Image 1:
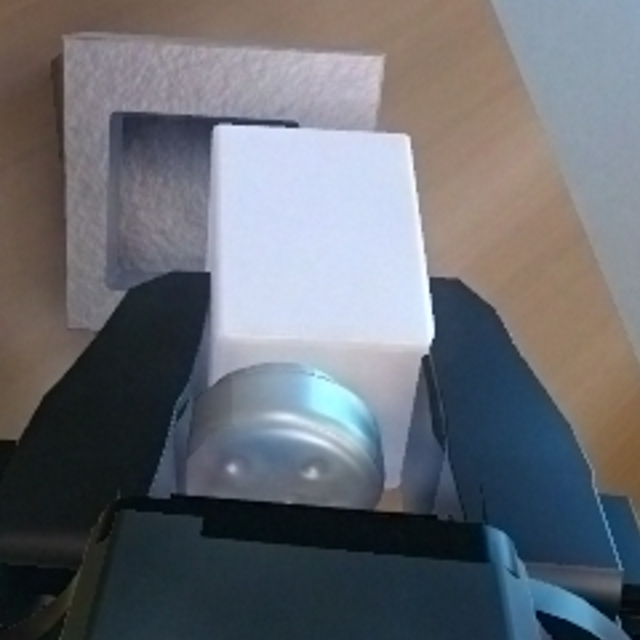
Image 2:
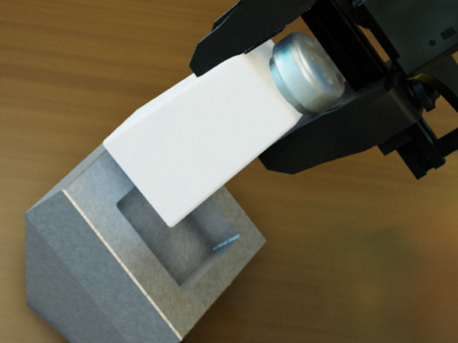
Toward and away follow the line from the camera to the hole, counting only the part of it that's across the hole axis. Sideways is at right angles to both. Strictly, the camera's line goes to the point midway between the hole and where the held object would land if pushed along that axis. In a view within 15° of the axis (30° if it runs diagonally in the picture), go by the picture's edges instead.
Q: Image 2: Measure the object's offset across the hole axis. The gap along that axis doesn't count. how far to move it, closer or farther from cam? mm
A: farther, 6.5 mm
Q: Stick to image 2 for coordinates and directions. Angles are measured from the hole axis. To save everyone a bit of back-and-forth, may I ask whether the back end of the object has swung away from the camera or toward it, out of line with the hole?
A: Away
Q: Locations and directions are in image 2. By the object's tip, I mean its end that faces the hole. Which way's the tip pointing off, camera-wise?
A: Toward the camera.
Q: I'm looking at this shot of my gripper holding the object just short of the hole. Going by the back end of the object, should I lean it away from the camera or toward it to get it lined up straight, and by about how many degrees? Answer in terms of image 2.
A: Toward the camera, 17°
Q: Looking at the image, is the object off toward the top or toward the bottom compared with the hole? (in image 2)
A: It's off toward the top of the image.
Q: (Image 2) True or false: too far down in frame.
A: False
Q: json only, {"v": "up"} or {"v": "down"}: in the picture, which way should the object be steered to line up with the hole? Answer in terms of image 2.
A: {"v": "down"}
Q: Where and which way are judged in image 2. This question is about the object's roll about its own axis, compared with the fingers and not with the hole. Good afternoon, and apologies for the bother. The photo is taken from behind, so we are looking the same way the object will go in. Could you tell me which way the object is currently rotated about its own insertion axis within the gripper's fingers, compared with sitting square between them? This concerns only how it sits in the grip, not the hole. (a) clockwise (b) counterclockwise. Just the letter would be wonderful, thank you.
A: a
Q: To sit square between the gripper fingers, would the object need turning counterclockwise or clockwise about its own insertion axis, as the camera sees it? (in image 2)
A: Counterclockwise
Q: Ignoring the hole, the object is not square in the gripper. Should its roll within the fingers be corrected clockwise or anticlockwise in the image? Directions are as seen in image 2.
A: Anticlockwise
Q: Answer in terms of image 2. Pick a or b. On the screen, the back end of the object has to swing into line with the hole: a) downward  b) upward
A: a
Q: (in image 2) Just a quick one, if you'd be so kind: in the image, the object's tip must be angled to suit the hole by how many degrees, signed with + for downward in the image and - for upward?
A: -4°
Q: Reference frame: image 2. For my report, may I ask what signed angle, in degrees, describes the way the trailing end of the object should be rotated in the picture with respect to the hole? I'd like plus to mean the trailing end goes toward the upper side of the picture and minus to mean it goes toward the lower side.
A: -4°
